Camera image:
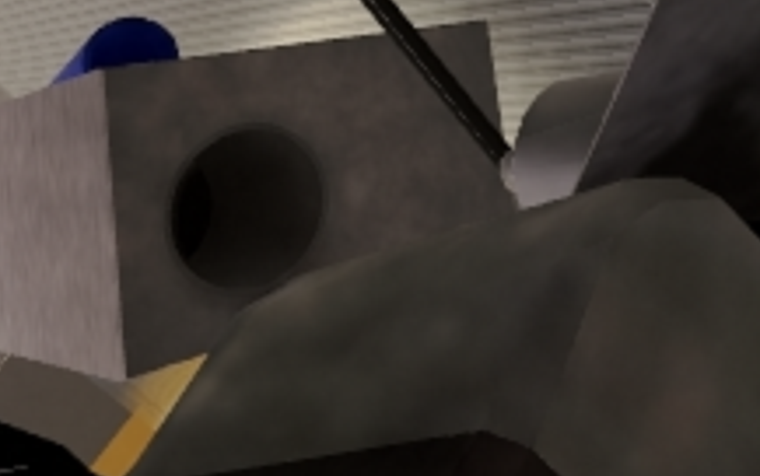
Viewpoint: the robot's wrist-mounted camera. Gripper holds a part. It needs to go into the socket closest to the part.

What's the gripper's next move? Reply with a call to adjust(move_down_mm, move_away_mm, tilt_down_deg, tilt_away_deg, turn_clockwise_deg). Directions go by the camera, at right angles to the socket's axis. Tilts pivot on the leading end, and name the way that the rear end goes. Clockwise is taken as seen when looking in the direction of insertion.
adjust(1.6, 0.8, 0, -3, 0)
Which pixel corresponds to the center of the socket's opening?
[250, 207]
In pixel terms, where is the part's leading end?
[508, 170]
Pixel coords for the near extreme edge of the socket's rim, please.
[170, 213]
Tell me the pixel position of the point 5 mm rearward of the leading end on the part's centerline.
[550, 166]
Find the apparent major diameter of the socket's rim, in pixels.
166 px
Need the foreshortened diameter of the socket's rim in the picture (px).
145 px
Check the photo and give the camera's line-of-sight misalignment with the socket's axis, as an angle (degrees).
22.7°
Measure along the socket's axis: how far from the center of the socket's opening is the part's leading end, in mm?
50 mm
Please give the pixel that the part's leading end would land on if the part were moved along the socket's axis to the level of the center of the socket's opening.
[244, 192]
